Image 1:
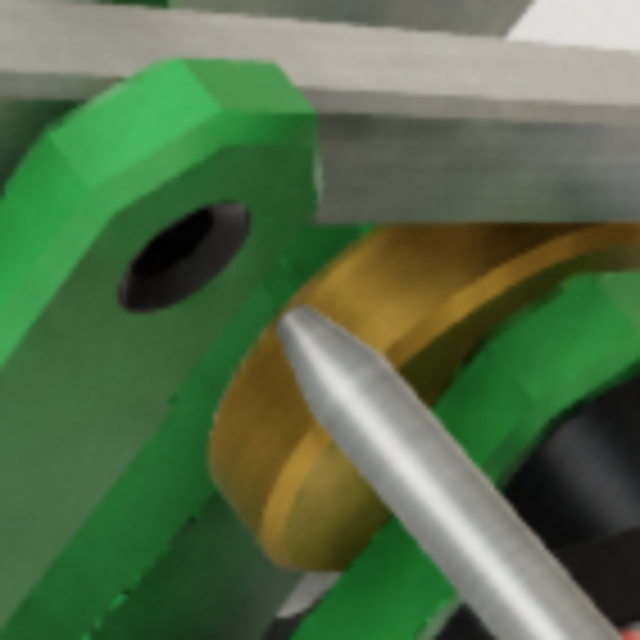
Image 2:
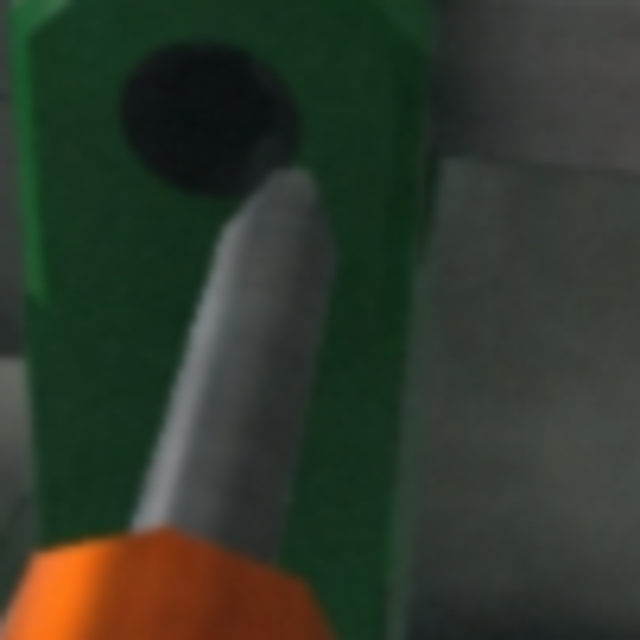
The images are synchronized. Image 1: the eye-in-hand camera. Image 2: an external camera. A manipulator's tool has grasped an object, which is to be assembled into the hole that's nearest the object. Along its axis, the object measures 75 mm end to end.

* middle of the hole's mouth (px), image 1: (184, 257)
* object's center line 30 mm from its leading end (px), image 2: (190, 600)
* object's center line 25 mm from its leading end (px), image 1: (528, 601)

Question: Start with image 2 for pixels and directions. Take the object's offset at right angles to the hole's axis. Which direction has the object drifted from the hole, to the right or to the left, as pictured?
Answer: It has drifted to the right.

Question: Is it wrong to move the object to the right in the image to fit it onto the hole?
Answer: Yes
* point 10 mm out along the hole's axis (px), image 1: (268, 368)
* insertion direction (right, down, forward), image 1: [-0.57, -0.67, 0.47]

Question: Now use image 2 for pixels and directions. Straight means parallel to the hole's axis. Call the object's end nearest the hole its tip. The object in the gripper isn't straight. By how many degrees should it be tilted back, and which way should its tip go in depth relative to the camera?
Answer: 2°, tip toward the camera

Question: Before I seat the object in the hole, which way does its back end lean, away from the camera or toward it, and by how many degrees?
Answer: Toward the camera, by 2 degrees.
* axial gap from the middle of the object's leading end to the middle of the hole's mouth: 6.1 mm
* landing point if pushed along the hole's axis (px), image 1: (242, 254)
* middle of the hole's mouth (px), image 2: (209, 120)

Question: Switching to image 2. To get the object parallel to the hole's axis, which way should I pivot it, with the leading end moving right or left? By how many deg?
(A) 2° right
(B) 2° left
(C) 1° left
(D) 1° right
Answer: A

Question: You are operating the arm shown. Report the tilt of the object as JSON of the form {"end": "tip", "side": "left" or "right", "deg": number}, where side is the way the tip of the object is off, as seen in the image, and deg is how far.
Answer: {"end": "tip", "side": "left", "deg": 2}
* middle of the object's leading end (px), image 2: (294, 189)
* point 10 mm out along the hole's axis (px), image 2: (168, 219)
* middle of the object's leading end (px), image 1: (292, 319)
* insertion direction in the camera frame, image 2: [0.17, -0.51, 0.84]
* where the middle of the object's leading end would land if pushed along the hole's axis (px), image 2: (313, 130)
